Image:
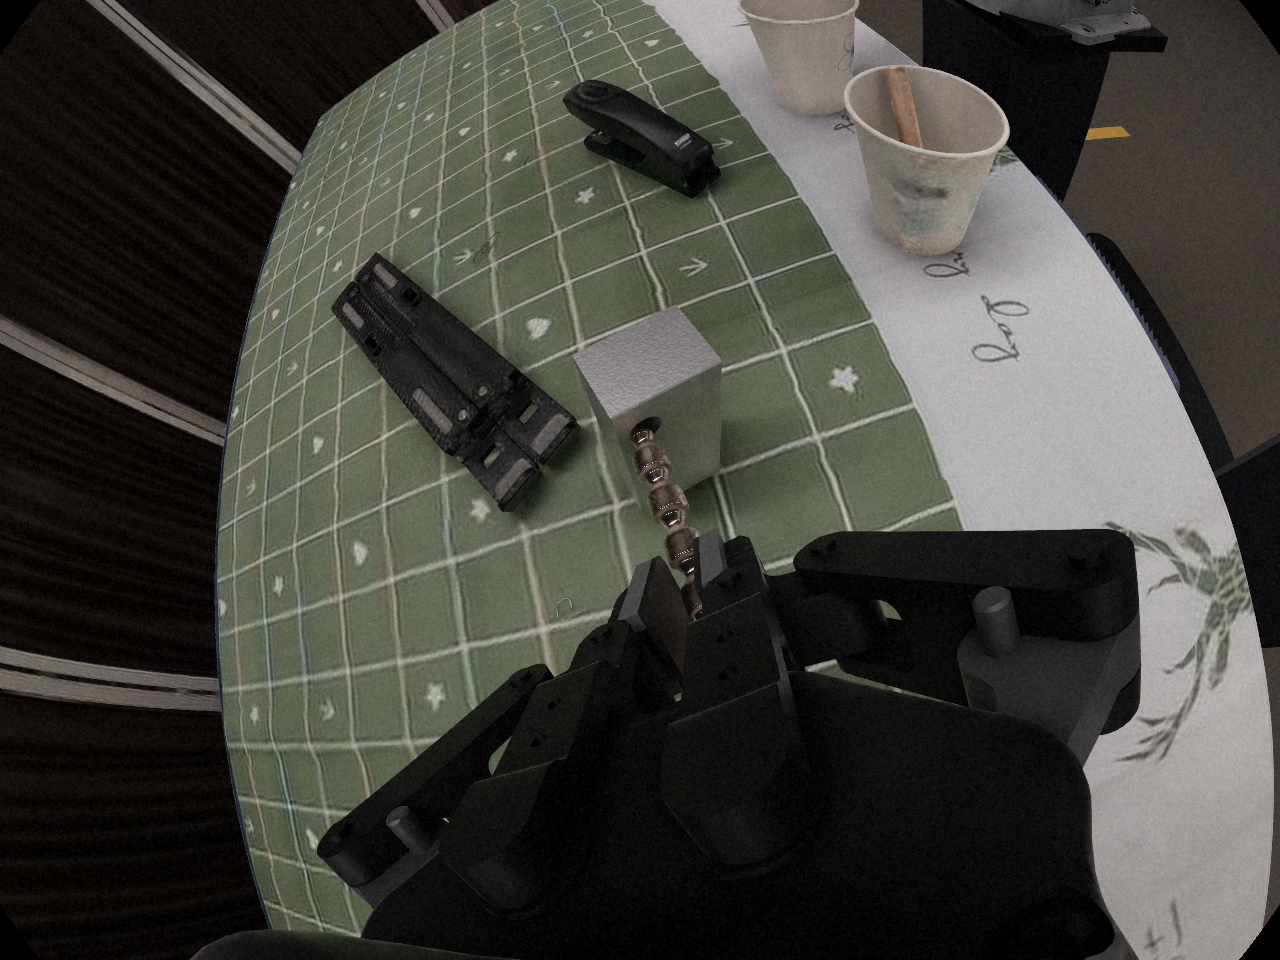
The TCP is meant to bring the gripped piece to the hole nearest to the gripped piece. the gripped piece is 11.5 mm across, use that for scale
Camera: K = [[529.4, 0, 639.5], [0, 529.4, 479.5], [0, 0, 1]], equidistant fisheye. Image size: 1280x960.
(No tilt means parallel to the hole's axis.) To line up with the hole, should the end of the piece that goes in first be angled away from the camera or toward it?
toward
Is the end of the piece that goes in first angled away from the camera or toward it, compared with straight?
away
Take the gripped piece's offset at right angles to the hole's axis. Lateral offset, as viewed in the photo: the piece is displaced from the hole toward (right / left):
Left
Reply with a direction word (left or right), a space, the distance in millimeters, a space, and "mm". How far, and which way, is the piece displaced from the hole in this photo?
left 2.5 mm
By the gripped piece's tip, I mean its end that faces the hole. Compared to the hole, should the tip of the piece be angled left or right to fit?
Left.
